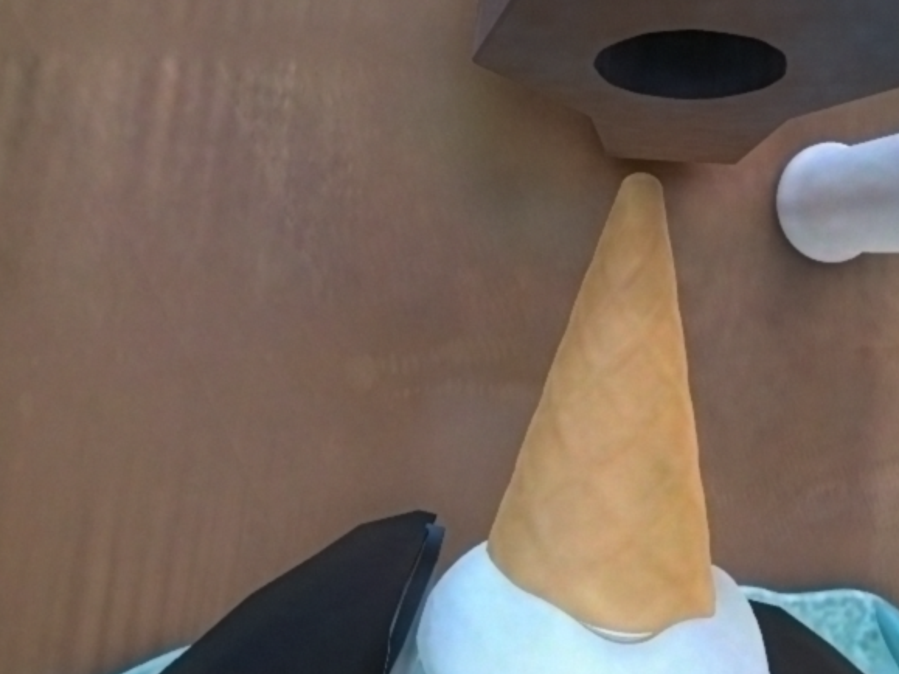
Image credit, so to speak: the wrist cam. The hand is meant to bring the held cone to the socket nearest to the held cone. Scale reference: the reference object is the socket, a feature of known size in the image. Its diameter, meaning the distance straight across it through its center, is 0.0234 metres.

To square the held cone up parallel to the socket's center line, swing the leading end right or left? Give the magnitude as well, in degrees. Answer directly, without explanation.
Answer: 1 degree left

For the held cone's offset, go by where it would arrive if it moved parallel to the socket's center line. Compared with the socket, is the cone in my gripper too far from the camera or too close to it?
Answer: It's too far from the camera.

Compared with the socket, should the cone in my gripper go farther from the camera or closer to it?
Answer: It should go closer to the camera.

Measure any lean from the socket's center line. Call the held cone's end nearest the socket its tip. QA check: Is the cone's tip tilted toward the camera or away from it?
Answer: The tip is tilted 8° away from the camera.

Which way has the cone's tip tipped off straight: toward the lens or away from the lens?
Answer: Away from the lens, by 8°.
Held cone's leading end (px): (642, 174)
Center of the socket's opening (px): (686, 70)
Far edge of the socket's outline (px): (681, 99)
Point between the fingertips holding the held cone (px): (568, 655)
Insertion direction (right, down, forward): [0.10, -0.99, 0.03]
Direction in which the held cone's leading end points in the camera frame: [0.14, -0.98, 0.16]
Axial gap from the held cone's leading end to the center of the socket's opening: 0.0115 m
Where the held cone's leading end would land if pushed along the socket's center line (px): (650, 95)
